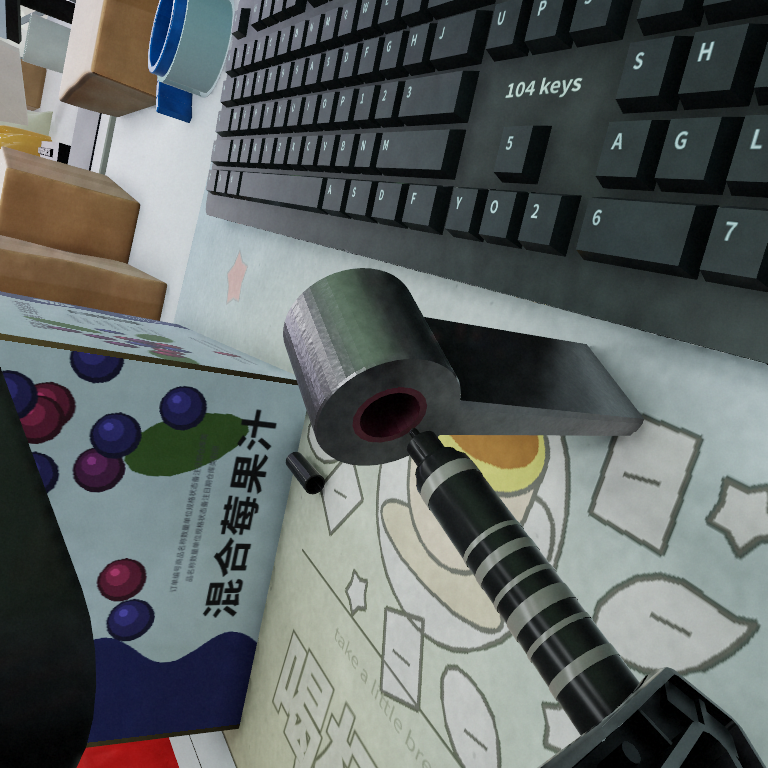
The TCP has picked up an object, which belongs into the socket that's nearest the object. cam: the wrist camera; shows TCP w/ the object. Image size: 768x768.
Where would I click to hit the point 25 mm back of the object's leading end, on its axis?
x=475, y=518

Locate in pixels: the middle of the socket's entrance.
x=390, y=415

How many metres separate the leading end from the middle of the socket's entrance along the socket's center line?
0.0027 m

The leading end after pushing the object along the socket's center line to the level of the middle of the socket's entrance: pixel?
x=407, y=420

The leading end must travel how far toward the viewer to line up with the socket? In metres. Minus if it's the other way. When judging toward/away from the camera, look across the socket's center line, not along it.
0.0038

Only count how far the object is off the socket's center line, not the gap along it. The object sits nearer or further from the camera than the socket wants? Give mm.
Further, 3.8 mm.

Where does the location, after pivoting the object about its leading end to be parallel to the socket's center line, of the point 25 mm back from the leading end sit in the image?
x=455, y=525

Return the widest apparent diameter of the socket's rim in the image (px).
63

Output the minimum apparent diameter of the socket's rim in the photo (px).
40

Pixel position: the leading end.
x=411, y=429

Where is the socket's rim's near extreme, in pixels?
x=381, y=397

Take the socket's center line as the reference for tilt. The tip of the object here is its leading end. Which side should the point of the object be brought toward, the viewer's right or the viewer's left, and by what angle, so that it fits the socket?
The viewer's right, 9°

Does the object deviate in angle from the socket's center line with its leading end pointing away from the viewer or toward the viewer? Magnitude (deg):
3° toward

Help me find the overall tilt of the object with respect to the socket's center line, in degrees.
9
